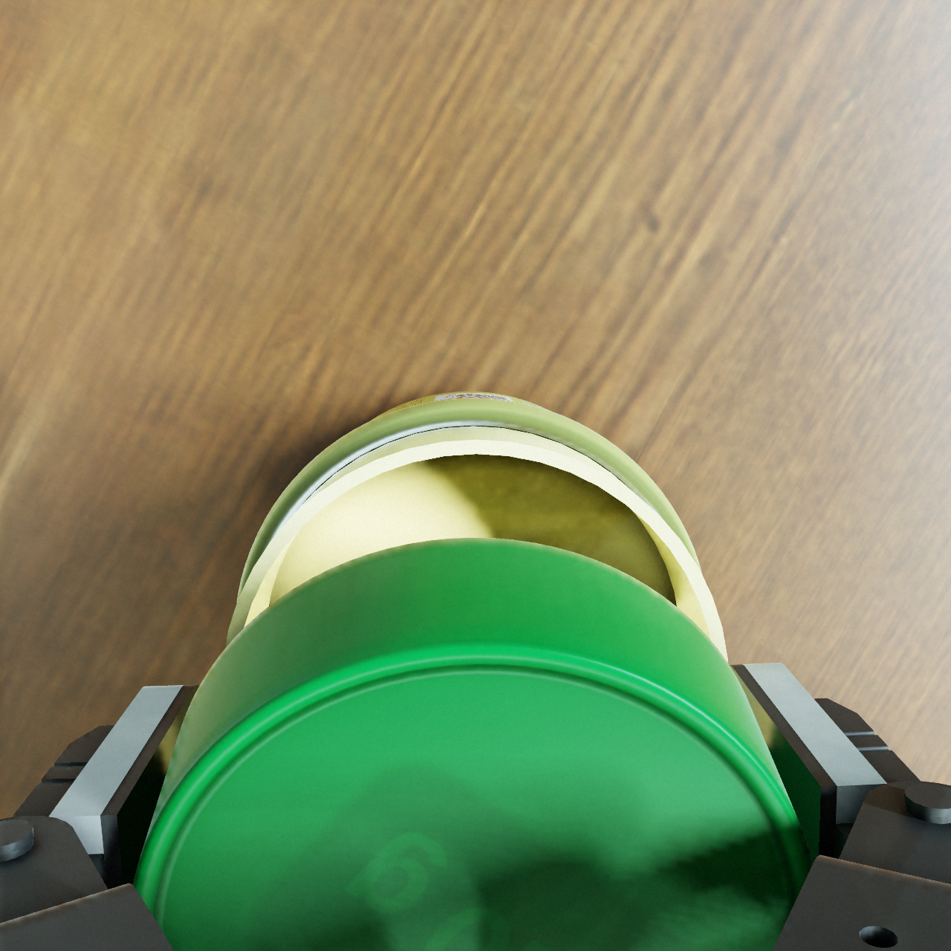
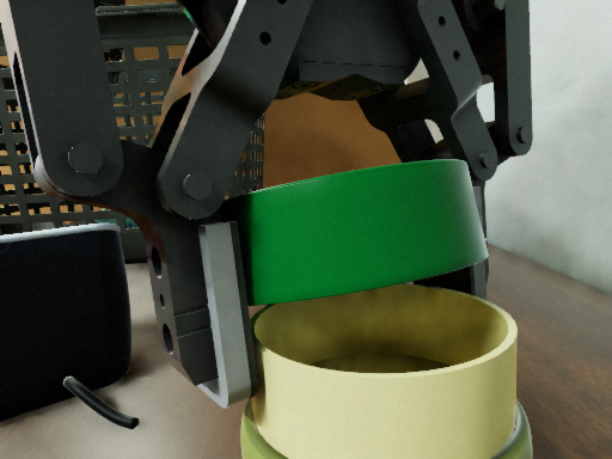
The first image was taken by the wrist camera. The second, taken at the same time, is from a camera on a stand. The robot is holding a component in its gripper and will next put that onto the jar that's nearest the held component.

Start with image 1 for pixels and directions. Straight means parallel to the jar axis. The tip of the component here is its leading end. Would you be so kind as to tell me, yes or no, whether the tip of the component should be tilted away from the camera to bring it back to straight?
Yes
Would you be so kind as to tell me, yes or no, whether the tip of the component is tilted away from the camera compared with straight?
No
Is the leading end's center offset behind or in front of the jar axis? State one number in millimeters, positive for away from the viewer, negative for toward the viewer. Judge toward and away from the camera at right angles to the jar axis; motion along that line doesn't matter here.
11.7
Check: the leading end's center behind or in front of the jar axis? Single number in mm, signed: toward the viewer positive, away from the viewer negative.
-11.7
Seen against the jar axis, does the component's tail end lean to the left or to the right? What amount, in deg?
0 deg
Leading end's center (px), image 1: x=470, y=811
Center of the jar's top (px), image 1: x=475, y=692
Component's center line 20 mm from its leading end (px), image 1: x=476, y=934
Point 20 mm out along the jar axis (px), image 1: x=479, y=752
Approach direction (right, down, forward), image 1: [-0.02, -0.12, 0.99]
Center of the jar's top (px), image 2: x=376, y=317
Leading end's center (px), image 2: x=348, y=276
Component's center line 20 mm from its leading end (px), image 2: x=334, y=199
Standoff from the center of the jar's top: 7.8 mm
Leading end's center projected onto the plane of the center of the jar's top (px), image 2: x=349, y=305
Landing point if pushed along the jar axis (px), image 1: x=469, y=785
